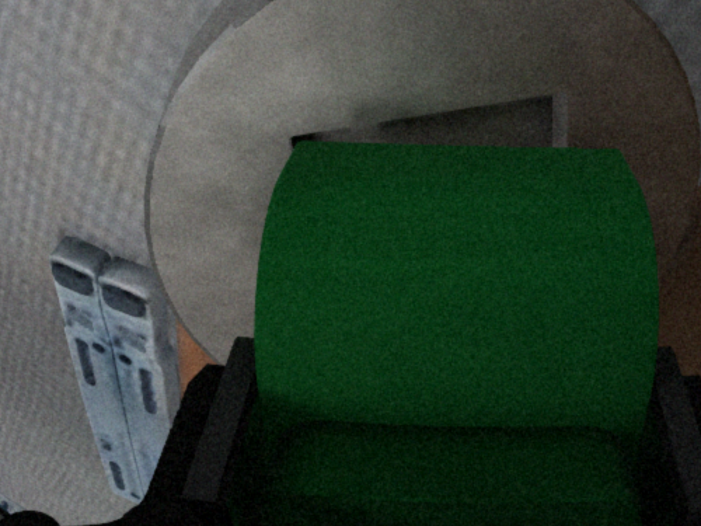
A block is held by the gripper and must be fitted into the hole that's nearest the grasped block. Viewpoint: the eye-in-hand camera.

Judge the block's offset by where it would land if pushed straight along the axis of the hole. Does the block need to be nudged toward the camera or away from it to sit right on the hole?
Away from it

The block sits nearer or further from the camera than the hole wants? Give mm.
Nearer, 6.5 mm.

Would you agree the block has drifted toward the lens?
Yes

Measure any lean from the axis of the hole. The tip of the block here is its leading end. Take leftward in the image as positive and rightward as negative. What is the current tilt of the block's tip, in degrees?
-10°

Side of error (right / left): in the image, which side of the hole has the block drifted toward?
Left

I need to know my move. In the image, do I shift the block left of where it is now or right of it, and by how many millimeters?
Right of it, 1.6 mm

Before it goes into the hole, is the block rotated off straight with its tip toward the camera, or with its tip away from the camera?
It's rotated with its tip away from the camera.

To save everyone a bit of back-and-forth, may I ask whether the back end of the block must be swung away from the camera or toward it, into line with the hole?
Away

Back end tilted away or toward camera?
toward

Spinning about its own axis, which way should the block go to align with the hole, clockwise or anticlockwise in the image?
It should go anticlockwise.
